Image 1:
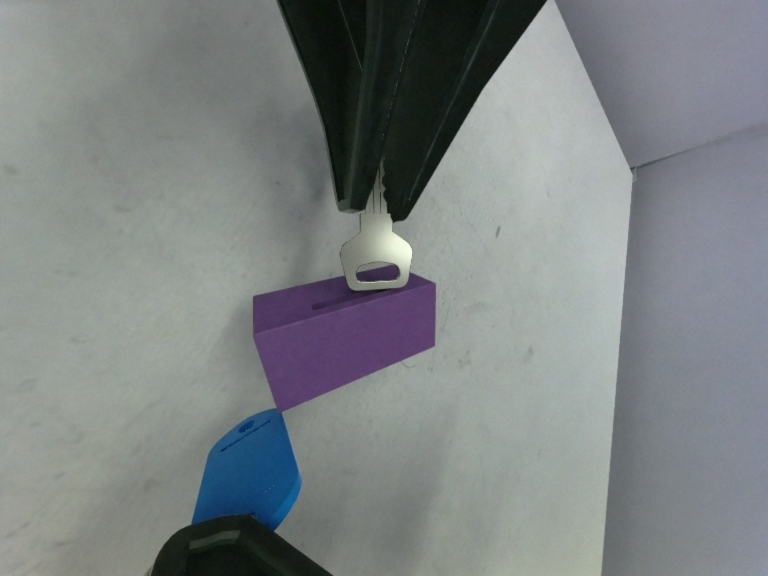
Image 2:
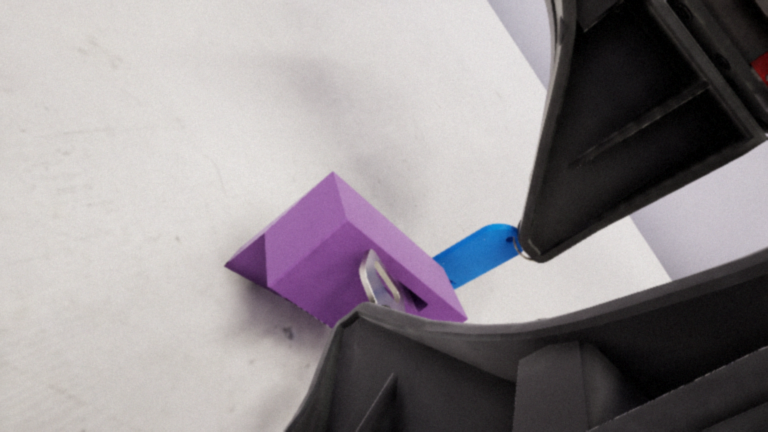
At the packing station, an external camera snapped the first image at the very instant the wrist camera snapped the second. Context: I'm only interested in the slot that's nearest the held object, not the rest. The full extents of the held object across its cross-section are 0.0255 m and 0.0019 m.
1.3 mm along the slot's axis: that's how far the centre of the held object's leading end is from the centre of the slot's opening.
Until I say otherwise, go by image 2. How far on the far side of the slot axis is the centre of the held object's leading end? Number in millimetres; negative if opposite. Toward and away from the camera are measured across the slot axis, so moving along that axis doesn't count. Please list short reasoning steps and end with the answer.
Image 2: leading end at (385, 271), slot at (396, 287)
Image 1: leading end at (378, 289), slot at (352, 296)
Let g be the gap along the axis, d the offset away from image 2's camera, and s the offset to the right in image 2
s ≈ -1.6 mm
In image 2 it looks -5.8 mm out along the axis: 0.68 g + 0.74 d + 0.01 s = -5.8
In image 1 it looks 9.1 mm across the axis (right is positive): -0.99 d - 0.13 s = 9.1
Solving: g = 1.3 mm, d = -9.0 mm
So: -9.0

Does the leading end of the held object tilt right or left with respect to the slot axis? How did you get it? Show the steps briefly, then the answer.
Leading end at (385, 271)
10 mm back along its center line: (384, 293)
If it were straight, that would be at (392, 292)
The difference has a component of 8.0 px left
At about 3.5 px/mm, that's 8.0 / 3.5 = 2.3 mm
Its tail end leans asin(2.3 / 10) = 13° that way, so its leading end points right
So: Right

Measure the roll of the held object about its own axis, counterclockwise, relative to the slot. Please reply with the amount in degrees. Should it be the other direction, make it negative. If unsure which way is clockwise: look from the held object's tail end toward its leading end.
-12

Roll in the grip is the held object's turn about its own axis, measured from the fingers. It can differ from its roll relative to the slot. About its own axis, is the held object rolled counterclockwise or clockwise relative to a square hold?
Clockwise

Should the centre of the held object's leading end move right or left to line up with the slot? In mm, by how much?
Right, 1.6 mm

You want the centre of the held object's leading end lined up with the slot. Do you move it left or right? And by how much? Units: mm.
Right, 1.6 mm
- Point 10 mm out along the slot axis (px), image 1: (349, 268)
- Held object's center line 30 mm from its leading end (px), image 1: (375, 199)
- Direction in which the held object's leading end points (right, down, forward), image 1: [0.03, 0.99, 0.15]
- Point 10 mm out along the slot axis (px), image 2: (404, 309)
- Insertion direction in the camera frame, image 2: [-0.21, -0.53, 0.82]
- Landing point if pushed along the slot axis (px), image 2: (384, 268)
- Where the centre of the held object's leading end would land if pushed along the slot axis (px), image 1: (378, 292)

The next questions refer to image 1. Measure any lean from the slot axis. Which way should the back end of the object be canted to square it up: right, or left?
It should be canted left.

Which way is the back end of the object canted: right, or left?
It's canted right.

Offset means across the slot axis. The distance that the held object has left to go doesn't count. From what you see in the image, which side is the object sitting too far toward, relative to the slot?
The right

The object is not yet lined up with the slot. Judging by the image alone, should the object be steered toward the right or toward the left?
Toward the left

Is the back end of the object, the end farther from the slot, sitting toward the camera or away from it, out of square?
Away from it

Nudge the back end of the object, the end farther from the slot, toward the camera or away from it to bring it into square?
Toward the camera
